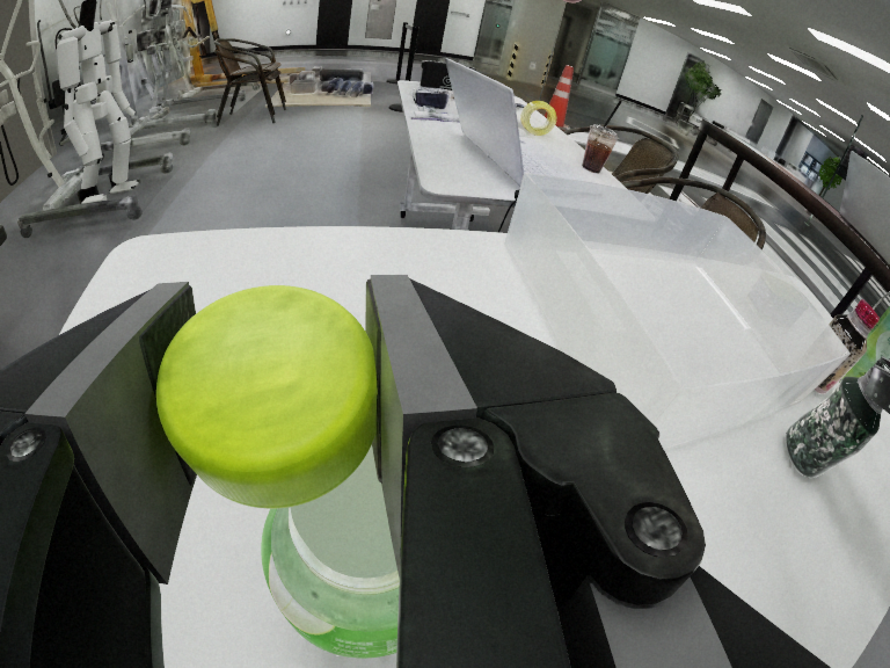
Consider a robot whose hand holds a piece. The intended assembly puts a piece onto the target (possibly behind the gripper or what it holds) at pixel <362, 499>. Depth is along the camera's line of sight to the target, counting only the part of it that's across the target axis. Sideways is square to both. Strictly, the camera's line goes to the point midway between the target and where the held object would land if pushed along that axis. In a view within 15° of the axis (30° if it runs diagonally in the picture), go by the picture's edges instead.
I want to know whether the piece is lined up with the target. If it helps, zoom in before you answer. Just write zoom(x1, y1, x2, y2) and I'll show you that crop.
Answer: zoom(130, 220, 560, 650)
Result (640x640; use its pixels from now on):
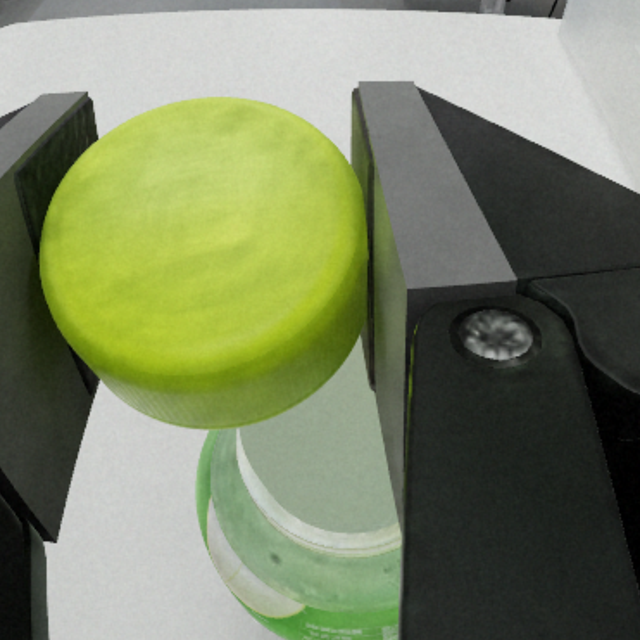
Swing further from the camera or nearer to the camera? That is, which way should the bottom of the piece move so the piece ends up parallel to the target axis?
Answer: Nearer
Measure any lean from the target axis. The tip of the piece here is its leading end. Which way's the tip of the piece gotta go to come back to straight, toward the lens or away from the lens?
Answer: Toward
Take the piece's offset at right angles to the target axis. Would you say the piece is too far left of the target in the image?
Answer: Yes
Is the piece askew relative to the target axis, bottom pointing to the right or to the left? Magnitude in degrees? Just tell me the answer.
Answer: Right, 1°
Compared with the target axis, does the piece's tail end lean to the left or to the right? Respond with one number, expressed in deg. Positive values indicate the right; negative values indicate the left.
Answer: -1
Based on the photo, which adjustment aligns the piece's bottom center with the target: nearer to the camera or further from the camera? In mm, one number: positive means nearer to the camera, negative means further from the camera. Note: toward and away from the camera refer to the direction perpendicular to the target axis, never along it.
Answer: 10.6
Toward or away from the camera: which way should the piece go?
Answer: Toward the camera
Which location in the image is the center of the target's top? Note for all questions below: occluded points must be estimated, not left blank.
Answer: [346, 415]
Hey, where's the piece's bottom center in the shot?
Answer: [217, 279]
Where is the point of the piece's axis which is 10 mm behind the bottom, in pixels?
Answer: [194, 219]
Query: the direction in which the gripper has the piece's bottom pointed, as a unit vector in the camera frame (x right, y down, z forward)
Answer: [-0.16, 0.66, 0.74]
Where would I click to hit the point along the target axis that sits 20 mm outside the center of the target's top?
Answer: [341, 342]
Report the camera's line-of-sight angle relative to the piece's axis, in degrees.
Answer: 33°
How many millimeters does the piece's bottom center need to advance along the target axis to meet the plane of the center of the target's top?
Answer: 18.0 mm
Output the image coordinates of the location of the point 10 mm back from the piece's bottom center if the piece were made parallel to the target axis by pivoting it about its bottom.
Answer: [196, 216]
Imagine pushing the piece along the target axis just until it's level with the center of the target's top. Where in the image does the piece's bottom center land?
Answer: [245, 357]
